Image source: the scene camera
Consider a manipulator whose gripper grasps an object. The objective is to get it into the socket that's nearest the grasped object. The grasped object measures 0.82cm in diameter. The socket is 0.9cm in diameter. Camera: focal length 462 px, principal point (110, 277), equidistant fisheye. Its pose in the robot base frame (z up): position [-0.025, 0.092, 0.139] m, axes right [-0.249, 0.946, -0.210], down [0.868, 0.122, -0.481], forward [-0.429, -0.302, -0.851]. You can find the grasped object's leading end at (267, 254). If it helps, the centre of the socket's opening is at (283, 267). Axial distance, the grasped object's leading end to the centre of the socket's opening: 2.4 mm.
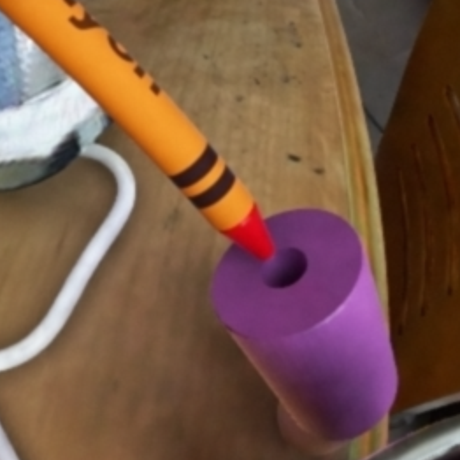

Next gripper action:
Tilt the object's back end 8° right and 6° to the near side, pivoting on its leading end. Shift the object 1 mm right and 2 mm to the near side. Then guide it straight in.
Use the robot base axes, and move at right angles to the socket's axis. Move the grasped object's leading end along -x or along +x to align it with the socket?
+x
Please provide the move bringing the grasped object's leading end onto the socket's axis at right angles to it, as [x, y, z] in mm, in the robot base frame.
[1.3, 2.0, 1.2]
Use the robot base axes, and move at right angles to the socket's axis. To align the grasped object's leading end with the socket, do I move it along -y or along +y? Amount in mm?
2 mm +y
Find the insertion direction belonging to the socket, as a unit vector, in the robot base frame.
[0.14, 0.45, -0.88]
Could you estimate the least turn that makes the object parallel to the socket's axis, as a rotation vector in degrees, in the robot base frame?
[-10, 2, -1]
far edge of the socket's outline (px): (275, 252)
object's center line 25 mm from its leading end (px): (180, 150)
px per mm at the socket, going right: 5.6
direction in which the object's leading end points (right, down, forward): [0.68, 0.60, 0.42]
